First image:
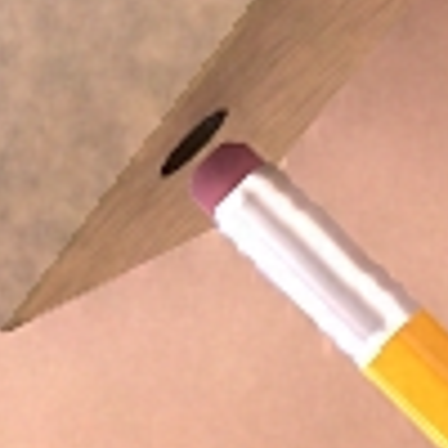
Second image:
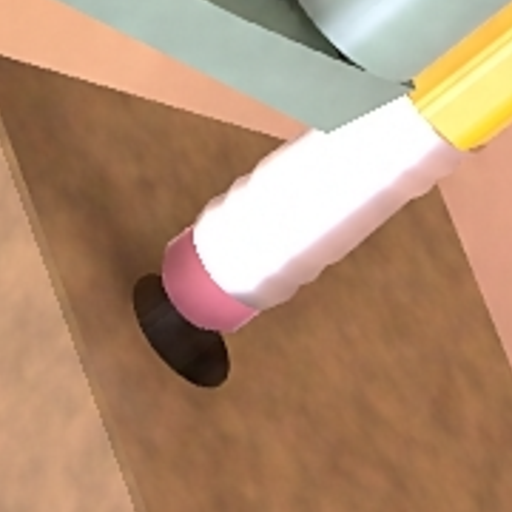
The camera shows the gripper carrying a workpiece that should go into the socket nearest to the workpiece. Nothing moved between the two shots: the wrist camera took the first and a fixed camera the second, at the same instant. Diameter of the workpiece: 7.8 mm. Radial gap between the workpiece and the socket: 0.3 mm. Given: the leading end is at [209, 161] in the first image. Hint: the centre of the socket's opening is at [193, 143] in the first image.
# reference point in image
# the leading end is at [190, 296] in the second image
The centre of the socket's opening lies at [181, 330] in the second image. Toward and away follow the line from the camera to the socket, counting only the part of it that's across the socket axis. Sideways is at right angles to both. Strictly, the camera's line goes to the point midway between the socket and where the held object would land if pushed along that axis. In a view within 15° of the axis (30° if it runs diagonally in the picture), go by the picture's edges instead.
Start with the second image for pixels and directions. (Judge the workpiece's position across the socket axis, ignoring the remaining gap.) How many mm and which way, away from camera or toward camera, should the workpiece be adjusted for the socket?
1 mm away from the camera.
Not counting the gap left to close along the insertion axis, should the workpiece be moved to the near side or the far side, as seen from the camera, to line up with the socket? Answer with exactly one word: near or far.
far
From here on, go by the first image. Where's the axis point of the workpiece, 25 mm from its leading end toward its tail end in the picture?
[418, 364]
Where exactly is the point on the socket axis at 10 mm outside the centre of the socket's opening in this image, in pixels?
[272, 221]
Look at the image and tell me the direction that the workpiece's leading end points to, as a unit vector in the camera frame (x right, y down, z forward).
[-0.69, -0.69, 0.21]
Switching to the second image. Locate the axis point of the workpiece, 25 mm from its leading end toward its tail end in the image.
[478, 71]
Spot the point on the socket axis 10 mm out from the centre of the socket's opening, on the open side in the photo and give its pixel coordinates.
[294, 244]
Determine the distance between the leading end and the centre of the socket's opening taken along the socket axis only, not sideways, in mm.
3 mm
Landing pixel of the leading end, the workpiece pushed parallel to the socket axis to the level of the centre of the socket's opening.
[161, 318]
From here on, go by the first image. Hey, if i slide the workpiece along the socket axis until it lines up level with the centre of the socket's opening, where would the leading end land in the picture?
[189, 141]
